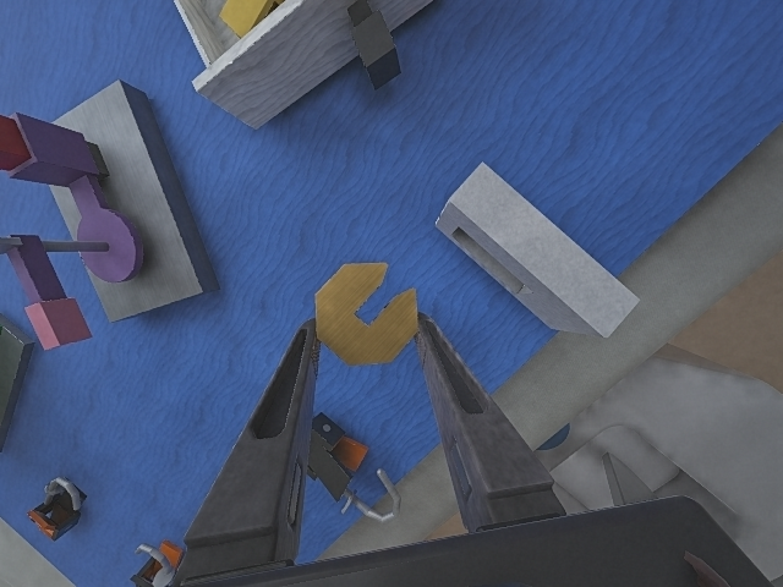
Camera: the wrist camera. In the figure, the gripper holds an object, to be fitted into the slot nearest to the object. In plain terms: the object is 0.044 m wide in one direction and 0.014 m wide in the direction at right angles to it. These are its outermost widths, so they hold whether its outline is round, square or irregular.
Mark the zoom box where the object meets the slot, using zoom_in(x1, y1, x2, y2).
zoom_in(300, 90, 640, 430)
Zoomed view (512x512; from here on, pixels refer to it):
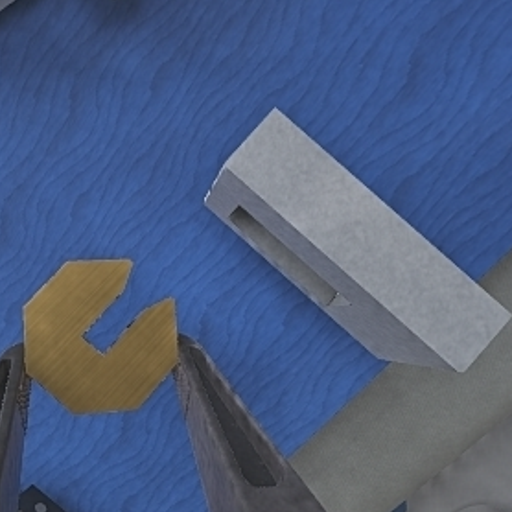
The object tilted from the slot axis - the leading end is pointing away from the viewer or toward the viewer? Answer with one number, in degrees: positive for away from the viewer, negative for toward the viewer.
6
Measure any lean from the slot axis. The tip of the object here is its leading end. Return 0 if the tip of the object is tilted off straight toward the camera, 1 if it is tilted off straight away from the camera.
1
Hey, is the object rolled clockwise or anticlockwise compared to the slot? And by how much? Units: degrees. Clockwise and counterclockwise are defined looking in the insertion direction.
3° clockwise
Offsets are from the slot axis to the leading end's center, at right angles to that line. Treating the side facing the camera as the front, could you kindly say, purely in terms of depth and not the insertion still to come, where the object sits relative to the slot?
In front of it
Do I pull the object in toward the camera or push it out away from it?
Push it out away from the camera, 3 mm.
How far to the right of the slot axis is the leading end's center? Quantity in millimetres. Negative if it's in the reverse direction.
-27
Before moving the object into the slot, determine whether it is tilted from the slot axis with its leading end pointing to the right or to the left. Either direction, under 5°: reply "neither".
neither
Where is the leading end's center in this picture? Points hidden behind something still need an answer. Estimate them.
(149, 282)
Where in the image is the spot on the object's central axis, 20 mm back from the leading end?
(106, 330)
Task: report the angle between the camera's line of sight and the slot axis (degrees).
69
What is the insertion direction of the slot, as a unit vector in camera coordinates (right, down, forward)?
[0.67, -0.74, 0.03]
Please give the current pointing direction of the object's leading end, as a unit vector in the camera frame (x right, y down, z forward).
[0.66, -0.74, 0.14]
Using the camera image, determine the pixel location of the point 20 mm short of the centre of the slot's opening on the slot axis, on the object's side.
(244, 305)
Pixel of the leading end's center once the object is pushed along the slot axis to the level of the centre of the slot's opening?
(223, 201)
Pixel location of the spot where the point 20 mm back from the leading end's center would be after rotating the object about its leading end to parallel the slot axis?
(106, 330)
